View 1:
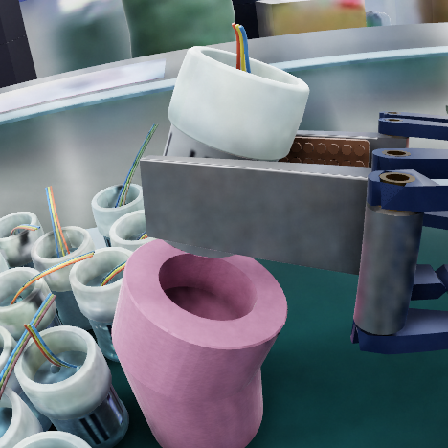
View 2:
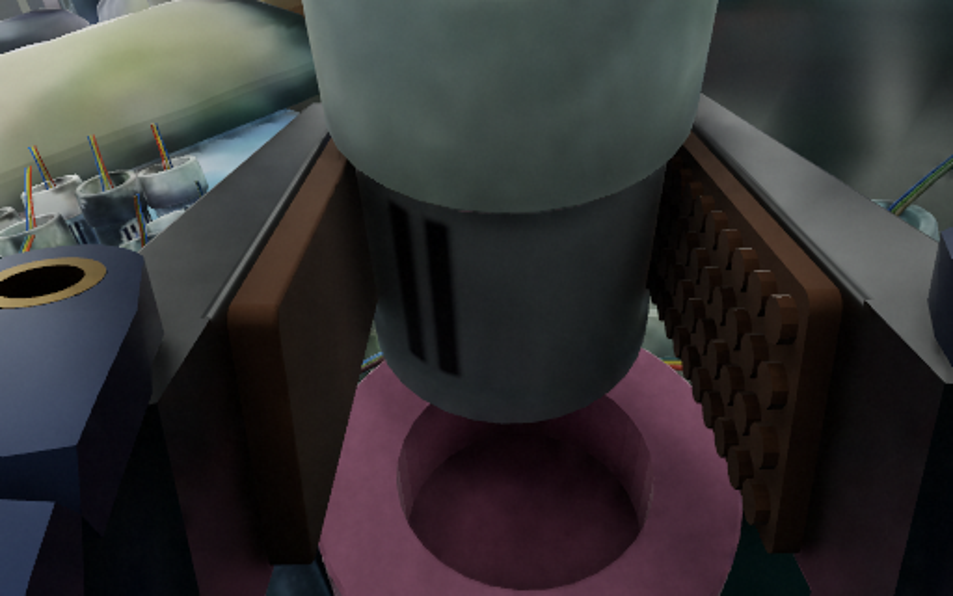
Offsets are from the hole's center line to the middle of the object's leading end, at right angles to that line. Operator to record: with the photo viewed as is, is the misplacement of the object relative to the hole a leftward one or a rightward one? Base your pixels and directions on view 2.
Leftward
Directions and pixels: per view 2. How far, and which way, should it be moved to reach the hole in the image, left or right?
2 mm right
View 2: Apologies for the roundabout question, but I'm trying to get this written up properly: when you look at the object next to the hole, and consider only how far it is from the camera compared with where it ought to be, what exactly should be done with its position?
Move it closer to the camera
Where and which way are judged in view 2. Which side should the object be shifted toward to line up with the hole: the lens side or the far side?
the lens side
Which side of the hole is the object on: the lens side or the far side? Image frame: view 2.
the far side
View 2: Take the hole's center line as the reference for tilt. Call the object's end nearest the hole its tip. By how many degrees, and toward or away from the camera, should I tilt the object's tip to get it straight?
2 degrees, toward the camera.
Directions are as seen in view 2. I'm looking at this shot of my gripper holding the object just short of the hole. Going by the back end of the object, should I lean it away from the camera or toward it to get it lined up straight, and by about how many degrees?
Away from the camera, 2°
